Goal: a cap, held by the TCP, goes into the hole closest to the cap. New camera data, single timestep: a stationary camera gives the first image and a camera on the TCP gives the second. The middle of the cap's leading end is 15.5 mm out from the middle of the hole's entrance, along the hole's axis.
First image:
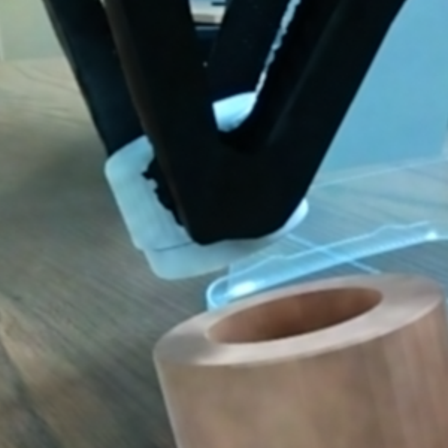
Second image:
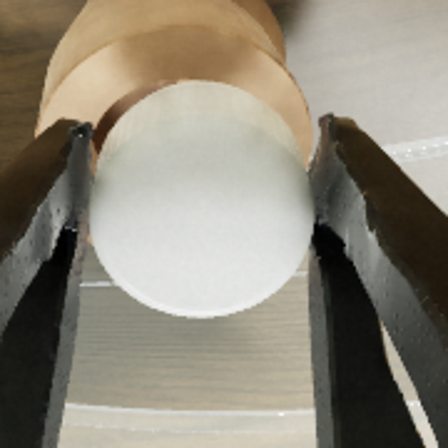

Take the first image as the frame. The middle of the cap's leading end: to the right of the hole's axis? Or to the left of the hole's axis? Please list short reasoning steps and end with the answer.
Leading end at (229, 238), hole at (291, 313)
Gap along the axis ≈ 15.5 mm
Pushed straight in, it lands at (251, 323)
Its miss has a component of 42.0 px to the left
Scale that way ≈ 5.72 px/mm
Offset = 42.0 / 5.72 = 7.3 mm
Answer: Left
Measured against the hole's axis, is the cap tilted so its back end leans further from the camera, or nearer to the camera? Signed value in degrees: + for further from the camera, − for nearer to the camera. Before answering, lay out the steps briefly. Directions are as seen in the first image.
If it were straight, the cap would be seen about 84° from end-on
It's seen about 74° from end-on
Its back end leans 84 - 74 = 10° nearer to the camera, so its leading end points further from the camera
Answer: -10
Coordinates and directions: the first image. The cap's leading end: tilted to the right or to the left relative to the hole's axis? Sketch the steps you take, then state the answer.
Leading end at (229, 238)
10 mm back along its center line: (207, 187)
If it were straight, that would be at (215, 183)
The difference has a component of 8.9 px to the left
At about 5.83 px/mm, that's 8.9 / 5.83 = 1.5 mm
Its back end leans asin(1.5 / 10) = 9° that way, so its leading end points to the right
Answer: Right
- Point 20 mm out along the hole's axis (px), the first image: (264, 203)
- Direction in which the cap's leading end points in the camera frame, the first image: [0.41, 0.87, 0.26]
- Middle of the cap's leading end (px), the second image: (200, 169)
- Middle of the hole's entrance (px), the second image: (175, 158)
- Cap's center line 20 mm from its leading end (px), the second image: (202, 223)
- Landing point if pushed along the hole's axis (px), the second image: (189, 123)
